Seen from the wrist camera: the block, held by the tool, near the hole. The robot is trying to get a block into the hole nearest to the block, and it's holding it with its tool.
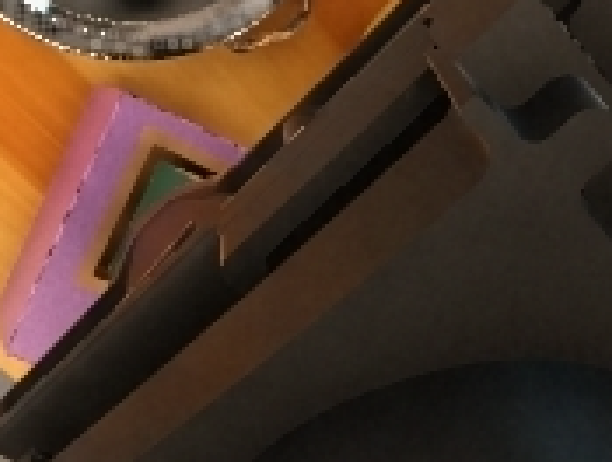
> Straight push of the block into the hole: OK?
Yes. It's lined up and straight, so guide it straight in.

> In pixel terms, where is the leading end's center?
(186, 236)

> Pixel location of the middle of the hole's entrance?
(185, 236)

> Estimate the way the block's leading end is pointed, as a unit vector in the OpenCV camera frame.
[-0.19, -0.28, 0.94]

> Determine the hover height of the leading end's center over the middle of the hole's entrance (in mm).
1.2 mm

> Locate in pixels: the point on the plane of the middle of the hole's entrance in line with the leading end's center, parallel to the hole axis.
(185, 235)
